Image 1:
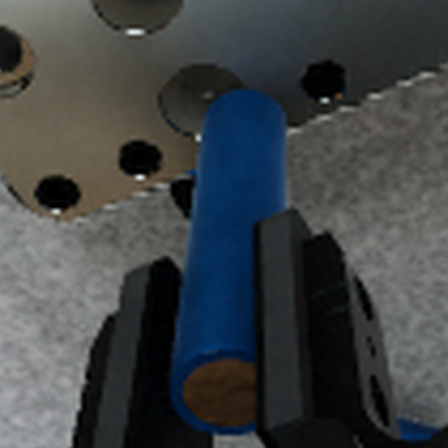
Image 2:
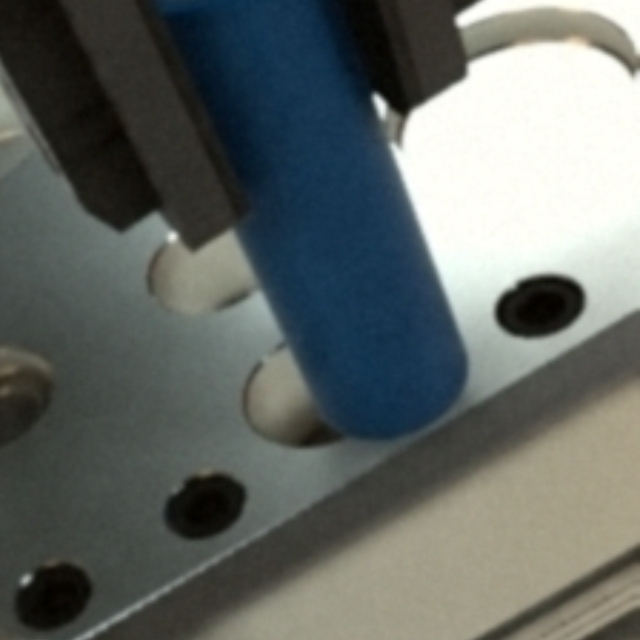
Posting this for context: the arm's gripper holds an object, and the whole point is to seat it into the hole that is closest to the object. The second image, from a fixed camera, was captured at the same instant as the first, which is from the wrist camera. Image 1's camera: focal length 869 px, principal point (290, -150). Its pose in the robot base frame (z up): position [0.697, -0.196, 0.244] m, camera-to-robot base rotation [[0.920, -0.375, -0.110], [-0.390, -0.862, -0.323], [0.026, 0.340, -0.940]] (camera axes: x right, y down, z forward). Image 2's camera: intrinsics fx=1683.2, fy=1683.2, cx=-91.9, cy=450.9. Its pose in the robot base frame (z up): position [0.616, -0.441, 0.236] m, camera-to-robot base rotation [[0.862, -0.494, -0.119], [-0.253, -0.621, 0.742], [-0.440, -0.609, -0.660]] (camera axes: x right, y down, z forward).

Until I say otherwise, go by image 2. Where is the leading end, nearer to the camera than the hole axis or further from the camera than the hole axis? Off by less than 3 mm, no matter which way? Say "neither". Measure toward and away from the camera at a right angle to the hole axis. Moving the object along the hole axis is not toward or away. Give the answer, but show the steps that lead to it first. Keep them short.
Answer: Image 2: leading end at (392, 383), hole at (320, 385)
Image 1: leading end at (244, 122), hole at (203, 101)
Let g be the gap along the axis, d the offset away from image 2's camera, and s the offset to the right in image 2
s ≈ 7.8 mm
In image 2 it looks -3.0 mm out along the axis: 0.69 g + 0.72 d - 0.02 s = -3.0
In image 1 it looks 3.6 mm out along the axis: 0.59 g - 0.76 d - 0.27 s = 3.6
Solving: g = 2.1 mm, d = -5.9 mm
Answer: Nearer

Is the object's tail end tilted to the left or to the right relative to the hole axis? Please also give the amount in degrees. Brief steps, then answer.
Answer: Leading end at (392, 383)
50 mm back along its center line: (256, 57)
If it were straight, that would be at (263, 56)
The difference has a component of 6.7 px to the left
At about 10.66 px/mm, that's 6.7 / 10.66 = 0.6 mm
Its tail end leans asin(0.6 / 50) = 1° that way, so its leading end points to the right
Answer: 1 degree left
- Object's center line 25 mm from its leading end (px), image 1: (240, 205)
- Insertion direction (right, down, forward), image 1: [-0.03, -0.34, 0.94]
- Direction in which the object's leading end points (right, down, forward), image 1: [-0.01, -0.34, 0.94]
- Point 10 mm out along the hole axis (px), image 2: (296, 331)
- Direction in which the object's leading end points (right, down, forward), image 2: [0.45, 0.61, 0.65]
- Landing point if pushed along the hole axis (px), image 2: (396, 394)
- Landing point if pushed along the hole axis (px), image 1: (245, 116)
